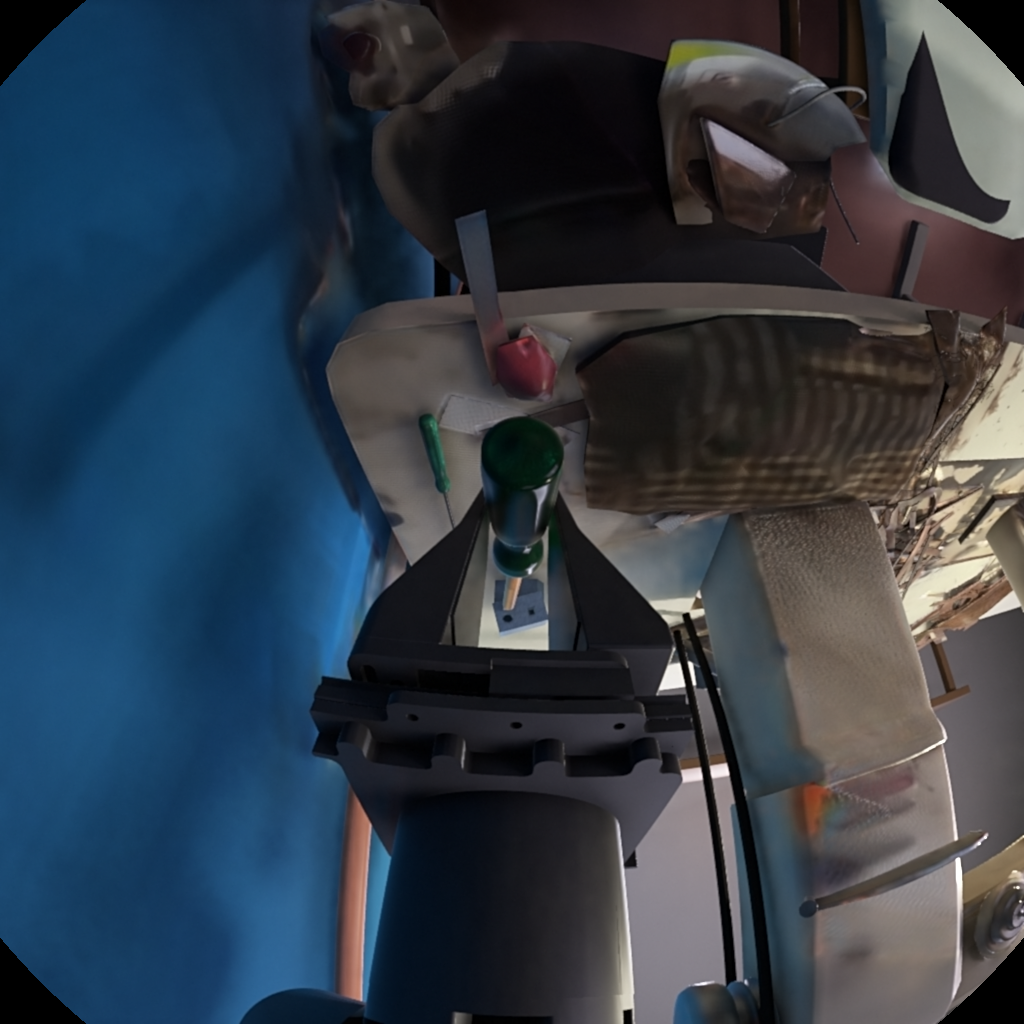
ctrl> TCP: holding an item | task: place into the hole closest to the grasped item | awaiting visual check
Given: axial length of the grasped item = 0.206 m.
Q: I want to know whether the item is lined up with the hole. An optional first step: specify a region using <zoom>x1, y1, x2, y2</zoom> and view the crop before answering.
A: <zoom>480, 540, 580, 640</zoom>
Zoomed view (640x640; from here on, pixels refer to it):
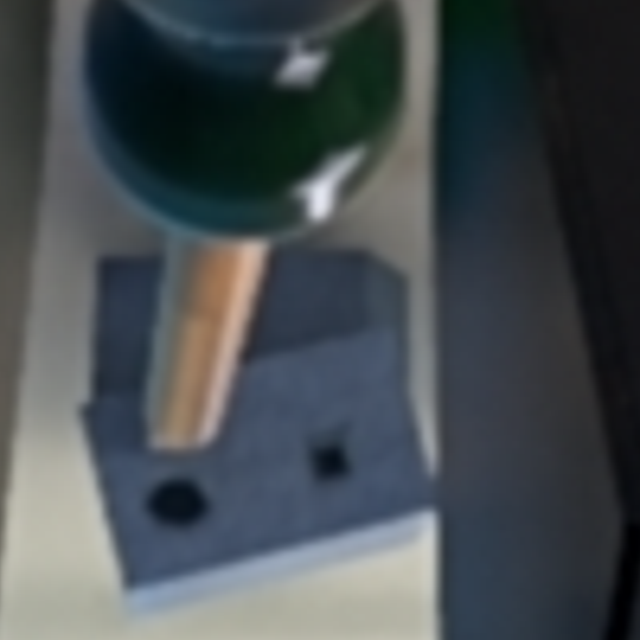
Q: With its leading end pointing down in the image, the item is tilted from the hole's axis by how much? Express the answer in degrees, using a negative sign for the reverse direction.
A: 4.4
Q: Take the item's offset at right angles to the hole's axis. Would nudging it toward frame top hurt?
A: Yes
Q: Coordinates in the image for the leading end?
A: (177, 441)
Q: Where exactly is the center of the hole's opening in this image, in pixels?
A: (176, 494)
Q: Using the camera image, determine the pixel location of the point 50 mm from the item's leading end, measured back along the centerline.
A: (184, 325)
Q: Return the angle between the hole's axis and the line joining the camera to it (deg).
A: 6.5°
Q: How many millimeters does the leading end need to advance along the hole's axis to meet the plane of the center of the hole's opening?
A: Can't tell exactly from nearly end-on: roughly 0 to 7 mm. A look from the side would help.
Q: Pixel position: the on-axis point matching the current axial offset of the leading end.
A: (176, 493)
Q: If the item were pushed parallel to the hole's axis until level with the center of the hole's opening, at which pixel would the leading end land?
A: (177, 442)
